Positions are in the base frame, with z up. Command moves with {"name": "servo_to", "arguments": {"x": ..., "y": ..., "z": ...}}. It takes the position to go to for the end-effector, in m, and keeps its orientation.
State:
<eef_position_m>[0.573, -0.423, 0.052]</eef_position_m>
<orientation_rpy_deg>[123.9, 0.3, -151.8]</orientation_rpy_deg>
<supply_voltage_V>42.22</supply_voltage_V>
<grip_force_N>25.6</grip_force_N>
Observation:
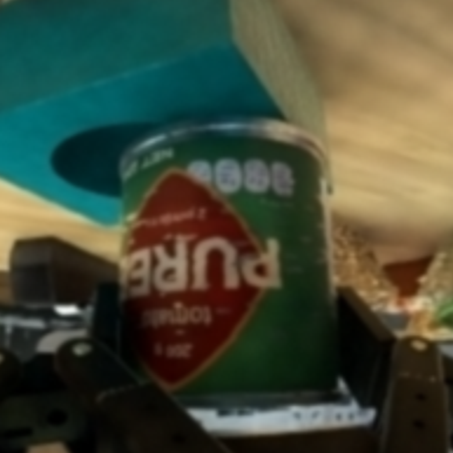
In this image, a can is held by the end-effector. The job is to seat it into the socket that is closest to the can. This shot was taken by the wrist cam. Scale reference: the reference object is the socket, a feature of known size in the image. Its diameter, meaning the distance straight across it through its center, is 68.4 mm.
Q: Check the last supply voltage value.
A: 42.22 V
